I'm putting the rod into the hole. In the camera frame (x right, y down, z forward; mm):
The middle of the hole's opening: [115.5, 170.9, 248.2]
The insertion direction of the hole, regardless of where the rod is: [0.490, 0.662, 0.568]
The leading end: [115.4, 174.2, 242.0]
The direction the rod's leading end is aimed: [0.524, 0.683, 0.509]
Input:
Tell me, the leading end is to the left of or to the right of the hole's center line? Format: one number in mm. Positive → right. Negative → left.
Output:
+0.6
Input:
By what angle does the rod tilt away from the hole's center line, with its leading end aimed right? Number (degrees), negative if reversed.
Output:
+2.3
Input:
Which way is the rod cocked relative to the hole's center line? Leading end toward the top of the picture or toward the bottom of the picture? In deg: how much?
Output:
down, 3.3°
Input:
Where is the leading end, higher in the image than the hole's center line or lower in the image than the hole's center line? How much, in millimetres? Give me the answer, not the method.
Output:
lower, 6.9 mm
